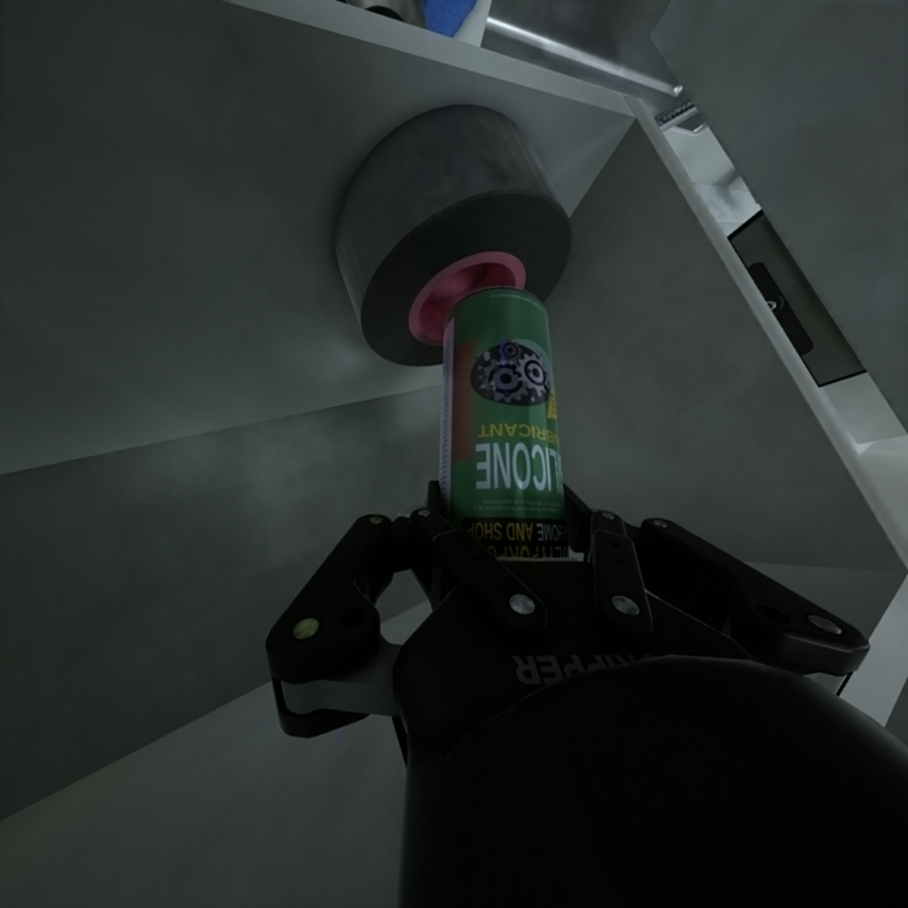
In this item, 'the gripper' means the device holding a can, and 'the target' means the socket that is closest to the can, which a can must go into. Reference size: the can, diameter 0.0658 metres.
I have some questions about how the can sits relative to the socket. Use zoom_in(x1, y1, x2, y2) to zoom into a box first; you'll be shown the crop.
zoom_in(240, 70, 790, 620)
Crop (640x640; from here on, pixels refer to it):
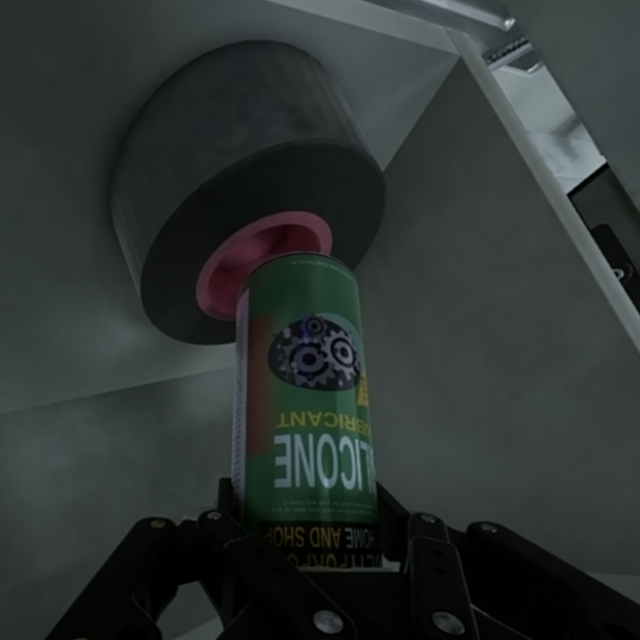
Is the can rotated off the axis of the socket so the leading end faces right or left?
Right
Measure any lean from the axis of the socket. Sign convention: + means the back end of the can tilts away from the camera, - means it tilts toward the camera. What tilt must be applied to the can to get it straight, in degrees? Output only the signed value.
+15
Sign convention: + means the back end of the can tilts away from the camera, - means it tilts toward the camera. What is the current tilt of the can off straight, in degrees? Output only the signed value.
-15
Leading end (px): (295, 298)
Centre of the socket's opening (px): (264, 276)
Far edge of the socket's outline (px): (277, 303)
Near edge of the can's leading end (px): (283, 251)
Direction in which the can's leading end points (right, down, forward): [0.02, -0.96, 0.28]
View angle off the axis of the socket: 57°
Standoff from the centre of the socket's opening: 20.2 mm
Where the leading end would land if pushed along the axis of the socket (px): (282, 267)
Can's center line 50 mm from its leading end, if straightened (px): (330, 377)
